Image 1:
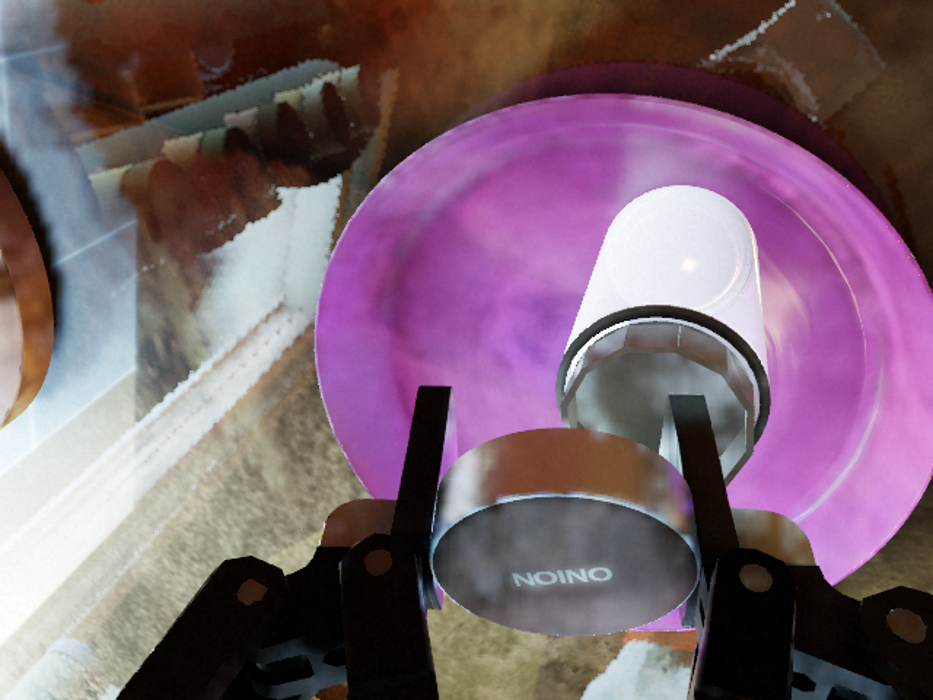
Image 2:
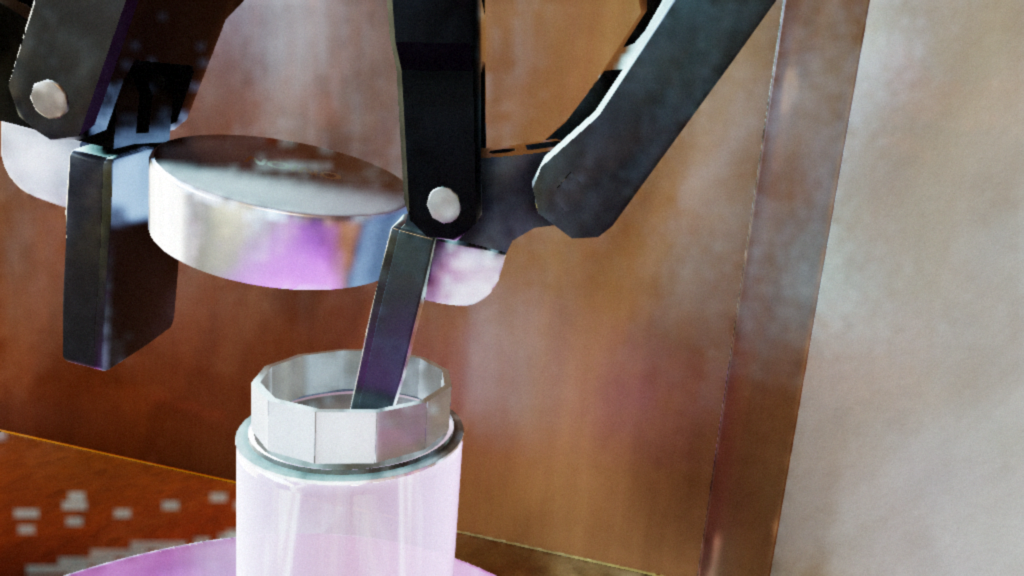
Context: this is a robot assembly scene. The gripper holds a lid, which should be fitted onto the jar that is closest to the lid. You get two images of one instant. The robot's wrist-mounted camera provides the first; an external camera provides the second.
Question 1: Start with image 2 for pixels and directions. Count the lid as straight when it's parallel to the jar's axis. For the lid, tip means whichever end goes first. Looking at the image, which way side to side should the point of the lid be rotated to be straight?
Right

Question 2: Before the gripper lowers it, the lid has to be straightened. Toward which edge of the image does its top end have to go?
Left

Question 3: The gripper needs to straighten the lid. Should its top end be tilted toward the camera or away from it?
away

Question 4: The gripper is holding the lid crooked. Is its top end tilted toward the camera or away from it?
toward
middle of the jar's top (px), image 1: (654, 428)
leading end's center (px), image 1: (562, 509)
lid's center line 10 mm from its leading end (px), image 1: (562, 560)
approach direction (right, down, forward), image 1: [0.27, -0.48, 0.83]
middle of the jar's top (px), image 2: (356, 375)
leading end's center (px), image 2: (287, 235)
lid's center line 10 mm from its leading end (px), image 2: (293, 184)
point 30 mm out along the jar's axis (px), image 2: (361, 222)
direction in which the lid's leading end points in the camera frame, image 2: [-0.26, 0.88, 0.39]
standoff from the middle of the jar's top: 26.7 mm
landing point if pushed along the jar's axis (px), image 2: (285, 372)
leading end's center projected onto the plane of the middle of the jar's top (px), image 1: (585, 422)

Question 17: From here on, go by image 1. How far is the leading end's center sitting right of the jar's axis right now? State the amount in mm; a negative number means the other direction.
-13.3

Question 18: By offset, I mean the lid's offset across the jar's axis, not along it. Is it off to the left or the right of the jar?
left
